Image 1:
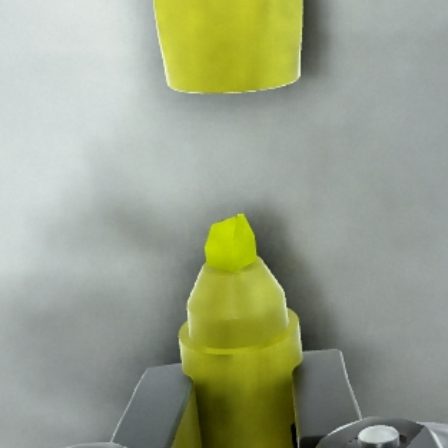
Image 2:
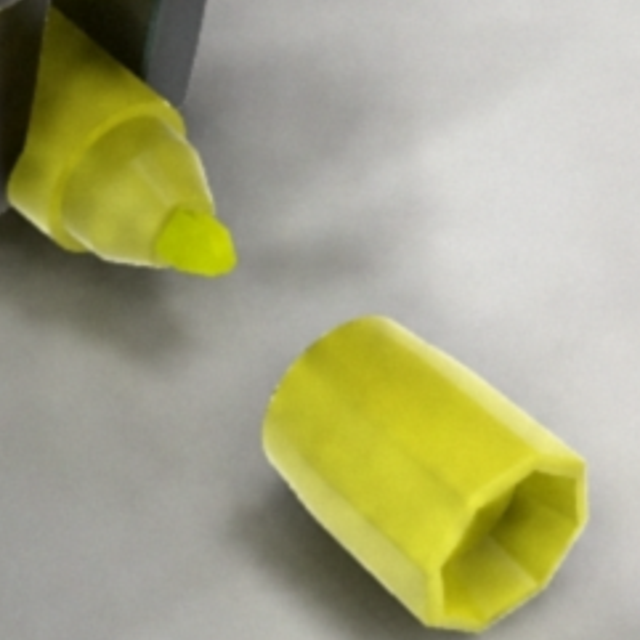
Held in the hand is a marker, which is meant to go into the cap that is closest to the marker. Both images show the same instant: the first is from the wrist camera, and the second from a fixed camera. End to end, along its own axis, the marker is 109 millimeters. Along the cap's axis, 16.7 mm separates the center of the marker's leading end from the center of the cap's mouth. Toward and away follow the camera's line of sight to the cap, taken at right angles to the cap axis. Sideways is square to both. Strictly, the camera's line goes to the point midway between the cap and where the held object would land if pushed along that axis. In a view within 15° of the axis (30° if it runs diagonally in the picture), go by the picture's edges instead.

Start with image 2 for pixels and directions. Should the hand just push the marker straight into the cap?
Yes. It's lined up and straight, so push it straight in.
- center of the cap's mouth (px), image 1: [234, 81]
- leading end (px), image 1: [229, 212]
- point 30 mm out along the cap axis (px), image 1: [252, 306]
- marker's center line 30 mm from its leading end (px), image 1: [252, 421]
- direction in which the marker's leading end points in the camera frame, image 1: [-0.06, -0.96, -0.28]
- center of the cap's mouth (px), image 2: [333, 392]
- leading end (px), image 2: [229, 274]
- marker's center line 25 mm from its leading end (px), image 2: [50, 122]
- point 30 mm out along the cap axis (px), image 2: [118, 205]
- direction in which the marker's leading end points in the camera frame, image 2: [0.62, 0.56, -0.55]
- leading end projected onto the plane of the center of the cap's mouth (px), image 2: [350, 379]
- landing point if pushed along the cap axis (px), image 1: [218, 82]
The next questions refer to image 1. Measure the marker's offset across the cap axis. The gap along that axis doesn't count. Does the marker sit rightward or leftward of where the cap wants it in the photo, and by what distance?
Leftward, 1.9 mm
